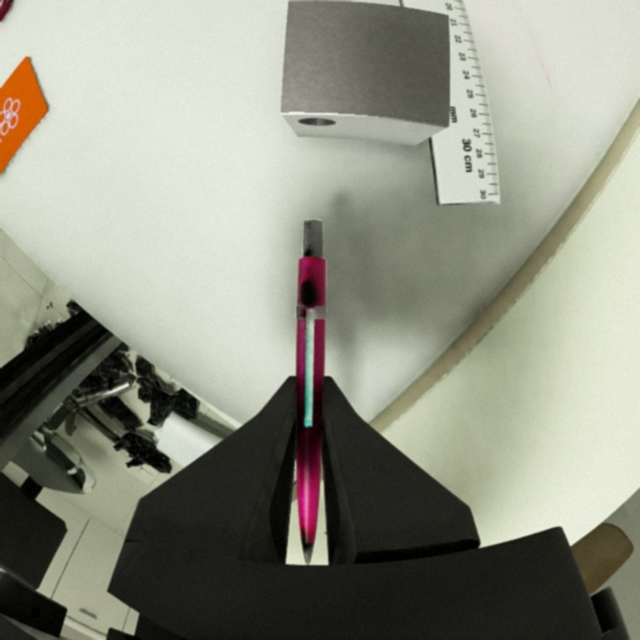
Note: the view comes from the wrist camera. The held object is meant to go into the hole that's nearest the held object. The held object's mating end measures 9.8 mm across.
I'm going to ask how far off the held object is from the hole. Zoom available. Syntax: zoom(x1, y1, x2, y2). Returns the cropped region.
zoom(140, 20, 450, 330)
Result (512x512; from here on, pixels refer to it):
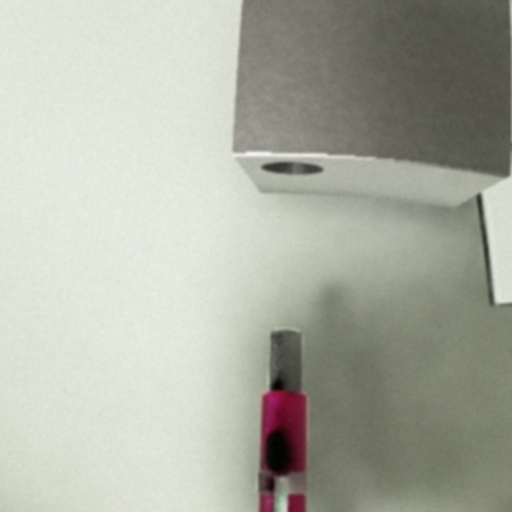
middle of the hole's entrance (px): (292, 168)
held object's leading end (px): (286, 331)
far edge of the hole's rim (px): (292, 174)
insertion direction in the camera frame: [0.04, -0.92, -0.38]
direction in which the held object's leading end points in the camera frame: [0.02, -1.00, -0.07]
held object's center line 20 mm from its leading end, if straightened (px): (283, 424)
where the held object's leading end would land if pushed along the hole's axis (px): (293, 166)
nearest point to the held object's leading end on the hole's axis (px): (285, 330)
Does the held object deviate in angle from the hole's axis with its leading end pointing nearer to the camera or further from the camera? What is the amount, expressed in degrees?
18° further
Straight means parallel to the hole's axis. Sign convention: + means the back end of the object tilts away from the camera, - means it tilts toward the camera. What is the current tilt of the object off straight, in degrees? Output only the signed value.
-18
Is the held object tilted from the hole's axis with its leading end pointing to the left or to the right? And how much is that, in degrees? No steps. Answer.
1° left
